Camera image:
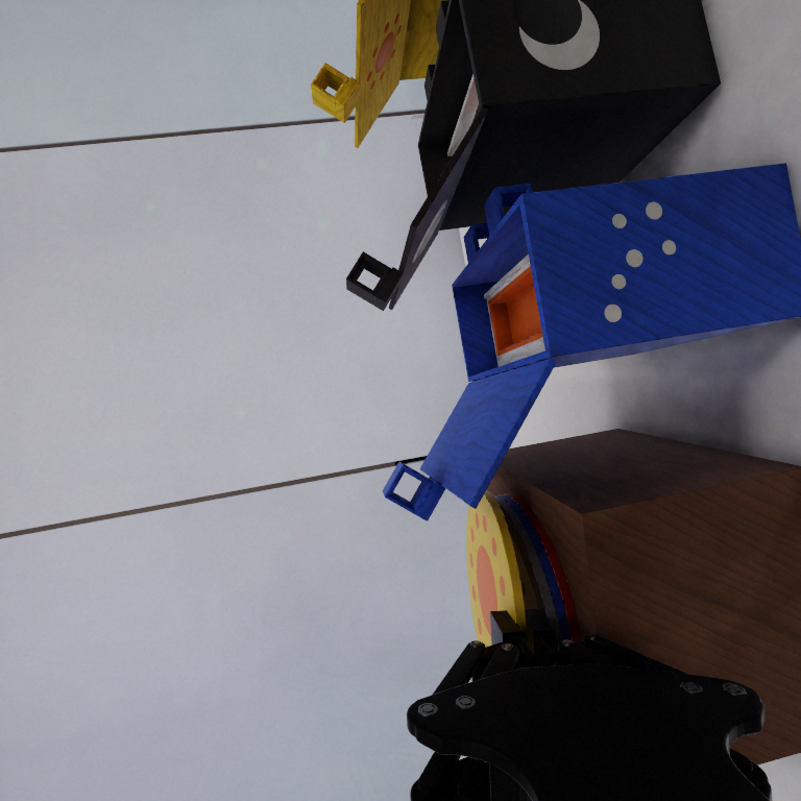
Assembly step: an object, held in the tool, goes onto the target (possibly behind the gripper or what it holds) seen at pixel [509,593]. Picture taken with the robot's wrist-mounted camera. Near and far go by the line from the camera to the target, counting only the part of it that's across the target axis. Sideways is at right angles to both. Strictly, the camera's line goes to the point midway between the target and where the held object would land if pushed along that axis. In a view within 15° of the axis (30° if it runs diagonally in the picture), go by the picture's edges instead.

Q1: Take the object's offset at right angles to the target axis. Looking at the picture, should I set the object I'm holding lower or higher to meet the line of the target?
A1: lower

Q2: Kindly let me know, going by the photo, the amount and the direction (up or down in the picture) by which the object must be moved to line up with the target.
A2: Down, 3.3 mm

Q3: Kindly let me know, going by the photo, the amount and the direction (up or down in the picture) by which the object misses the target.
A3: Up, 3.3 mm

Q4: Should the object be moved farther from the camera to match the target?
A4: Yes

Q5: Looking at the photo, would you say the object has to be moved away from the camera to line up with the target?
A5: Yes

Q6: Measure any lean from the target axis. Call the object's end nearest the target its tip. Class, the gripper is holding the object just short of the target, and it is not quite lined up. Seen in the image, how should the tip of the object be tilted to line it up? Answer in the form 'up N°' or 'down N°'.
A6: up 8°

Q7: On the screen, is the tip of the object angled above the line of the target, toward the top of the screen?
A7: No
